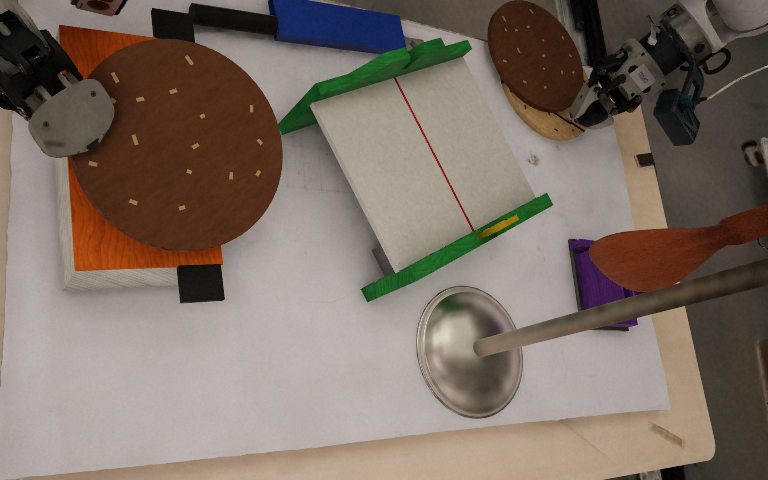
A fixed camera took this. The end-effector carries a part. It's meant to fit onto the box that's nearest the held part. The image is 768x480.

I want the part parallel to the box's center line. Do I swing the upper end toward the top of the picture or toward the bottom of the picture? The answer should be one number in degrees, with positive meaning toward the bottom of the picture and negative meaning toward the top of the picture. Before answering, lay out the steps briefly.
Leading end at (181, 146)
10 mm back along its center line: (185, 143)
If it were straight, that would be at (185, 141)
The difference has a component of 2.2 px toward the bottom of the picture
At about 1.14 px/mm, that's 2.2 / 1.14 = 1.9 mm
Its upper end leans asin(1.9 / 10) = 11° that way, so its leading end points toward the top of the picture
So: -11

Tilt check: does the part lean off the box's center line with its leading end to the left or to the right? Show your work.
Leading end at (181, 146)
10 mm back along its center line: (185, 143)
If it were straight, that would be at (185, 141)
The difference has a component of 0.9 px to the right
At about 1.29 px/mm, that's 0.9 / 1.29 = 0.7 mm
Its upper end leans asin(0.7 / 10) = 4° that way, so its leading end points to the left
So: left

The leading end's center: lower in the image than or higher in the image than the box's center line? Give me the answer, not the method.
lower
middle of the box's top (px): (142, 145)
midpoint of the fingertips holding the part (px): (96, 155)
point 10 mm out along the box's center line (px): (145, 141)
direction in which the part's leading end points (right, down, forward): [-0.56, 0.09, 0.83]
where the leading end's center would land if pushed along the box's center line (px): (169, 163)
